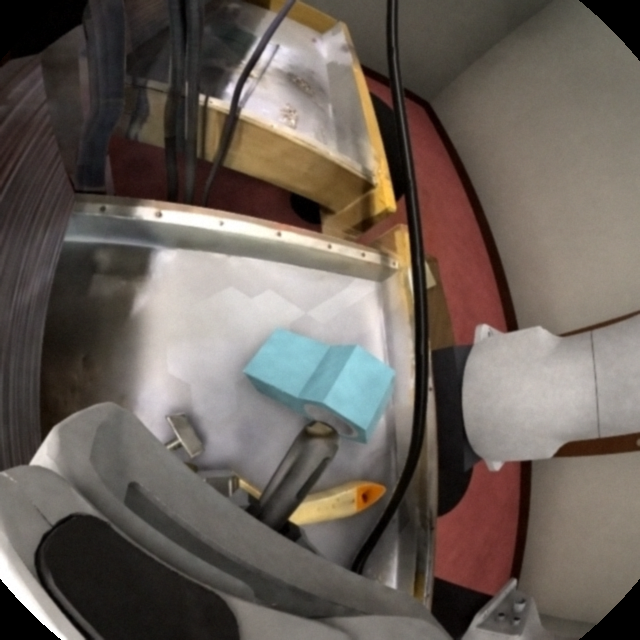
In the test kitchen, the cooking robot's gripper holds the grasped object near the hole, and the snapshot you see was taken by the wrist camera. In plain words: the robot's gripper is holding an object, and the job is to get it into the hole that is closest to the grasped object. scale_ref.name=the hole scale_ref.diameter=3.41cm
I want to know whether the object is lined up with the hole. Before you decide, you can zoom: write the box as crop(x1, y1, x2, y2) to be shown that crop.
crop(250, 390, 430, 570)
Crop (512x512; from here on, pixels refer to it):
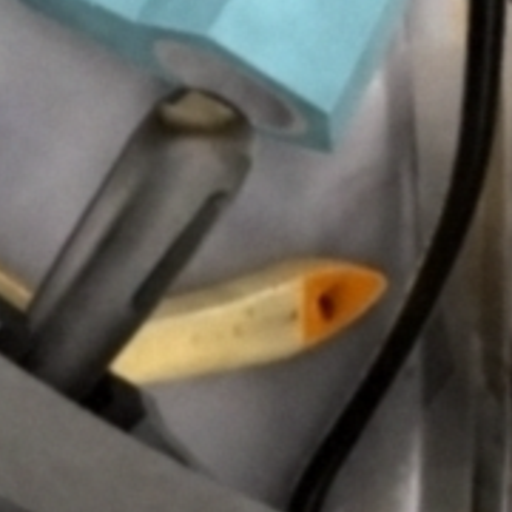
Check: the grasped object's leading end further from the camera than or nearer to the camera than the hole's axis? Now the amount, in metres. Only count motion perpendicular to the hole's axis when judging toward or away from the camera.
Hard to tell from this view: probably between 0.003 m nearer and 0.009 m further. A closer look or another angle would help.
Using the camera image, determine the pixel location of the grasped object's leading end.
[224, 100]
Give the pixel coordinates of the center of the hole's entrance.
[228, 90]
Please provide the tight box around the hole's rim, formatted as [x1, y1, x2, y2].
[164, 48, 295, 128]
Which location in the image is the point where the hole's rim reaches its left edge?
[164, 53]
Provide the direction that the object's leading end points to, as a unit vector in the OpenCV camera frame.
[0.51, -0.69, 0.50]
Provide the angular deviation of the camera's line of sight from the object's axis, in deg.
76°
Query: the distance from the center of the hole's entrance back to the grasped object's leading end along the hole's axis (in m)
0.001 m
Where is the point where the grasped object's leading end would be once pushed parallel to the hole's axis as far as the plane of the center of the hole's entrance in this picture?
[227, 95]
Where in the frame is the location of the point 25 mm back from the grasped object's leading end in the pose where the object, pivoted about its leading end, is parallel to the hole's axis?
[169, 190]
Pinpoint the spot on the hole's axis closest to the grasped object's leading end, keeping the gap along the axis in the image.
[225, 94]
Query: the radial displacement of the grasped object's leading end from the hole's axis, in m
0.005 m
